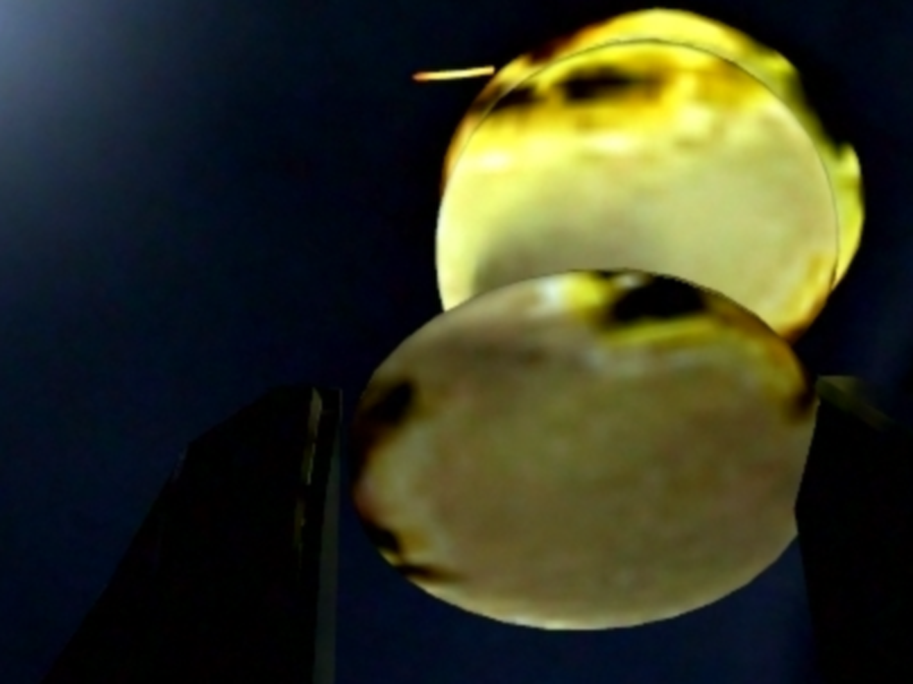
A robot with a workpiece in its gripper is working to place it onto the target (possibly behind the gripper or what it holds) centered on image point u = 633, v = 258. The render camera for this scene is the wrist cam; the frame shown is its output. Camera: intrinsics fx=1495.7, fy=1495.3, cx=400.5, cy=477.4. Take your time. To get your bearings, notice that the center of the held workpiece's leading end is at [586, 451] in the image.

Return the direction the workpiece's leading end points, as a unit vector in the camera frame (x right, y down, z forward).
[0.09, -0.65, 0.75]
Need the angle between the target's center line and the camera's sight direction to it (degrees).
21°
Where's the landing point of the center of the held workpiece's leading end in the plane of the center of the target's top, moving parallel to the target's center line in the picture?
[582, 317]
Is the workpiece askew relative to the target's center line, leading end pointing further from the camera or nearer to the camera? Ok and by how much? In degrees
Nearer, 12°
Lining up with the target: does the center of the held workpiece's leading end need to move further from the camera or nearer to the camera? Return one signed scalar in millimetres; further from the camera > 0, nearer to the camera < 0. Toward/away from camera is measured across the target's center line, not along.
-5.0
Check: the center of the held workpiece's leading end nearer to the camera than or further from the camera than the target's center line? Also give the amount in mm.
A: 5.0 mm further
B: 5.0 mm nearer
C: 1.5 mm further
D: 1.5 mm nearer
A
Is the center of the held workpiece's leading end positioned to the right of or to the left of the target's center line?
Left
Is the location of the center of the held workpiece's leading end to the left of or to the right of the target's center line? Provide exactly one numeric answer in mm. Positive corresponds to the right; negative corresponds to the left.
-4.7
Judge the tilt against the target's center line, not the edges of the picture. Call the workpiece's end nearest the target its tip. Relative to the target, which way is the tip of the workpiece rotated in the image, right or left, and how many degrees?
Right, 2 degrees
